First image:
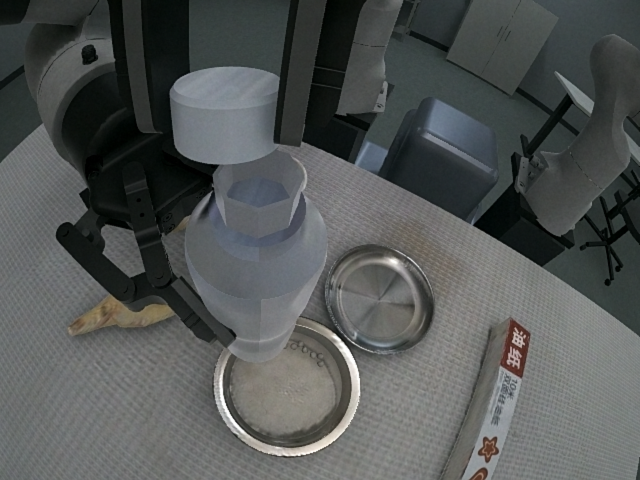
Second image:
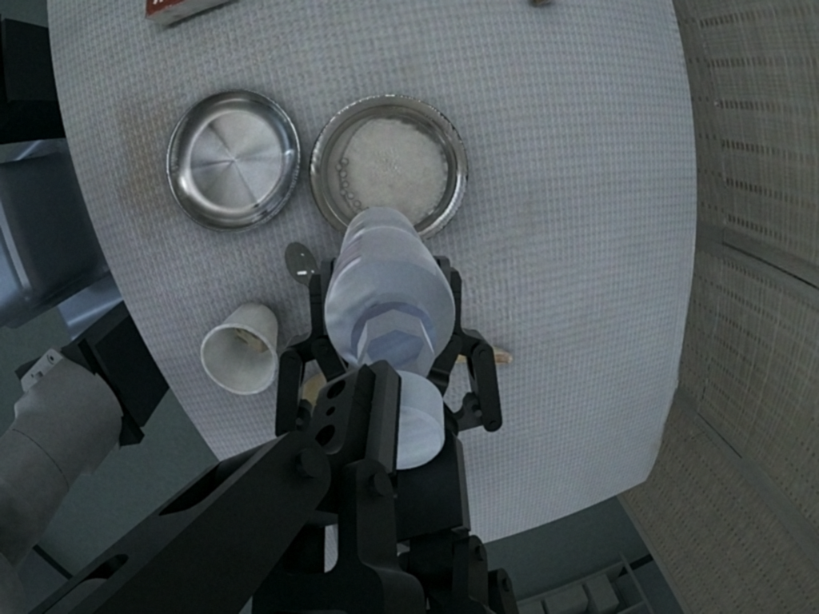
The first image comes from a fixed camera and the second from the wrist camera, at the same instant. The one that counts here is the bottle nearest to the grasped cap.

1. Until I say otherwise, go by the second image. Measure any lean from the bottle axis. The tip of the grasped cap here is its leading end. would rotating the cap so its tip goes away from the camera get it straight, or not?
yes
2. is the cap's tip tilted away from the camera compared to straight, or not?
no
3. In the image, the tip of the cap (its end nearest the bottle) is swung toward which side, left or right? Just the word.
right
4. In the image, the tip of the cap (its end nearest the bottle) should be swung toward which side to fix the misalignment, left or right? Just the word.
left
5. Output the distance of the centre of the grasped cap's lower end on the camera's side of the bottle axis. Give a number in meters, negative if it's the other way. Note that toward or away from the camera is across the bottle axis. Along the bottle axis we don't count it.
-0.014
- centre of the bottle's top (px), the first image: [258, 174]
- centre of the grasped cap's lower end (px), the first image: [227, 134]
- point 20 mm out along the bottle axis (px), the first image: [262, 116]
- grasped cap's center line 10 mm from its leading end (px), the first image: [228, 103]
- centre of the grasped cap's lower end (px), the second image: [396, 404]
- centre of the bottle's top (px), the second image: [396, 361]
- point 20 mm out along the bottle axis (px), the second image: [401, 397]
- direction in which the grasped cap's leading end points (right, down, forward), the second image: [0.03, -0.52, 0.86]
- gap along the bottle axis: 0.006 m
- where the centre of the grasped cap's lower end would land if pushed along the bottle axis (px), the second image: [395, 394]
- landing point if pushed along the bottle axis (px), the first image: [228, 149]
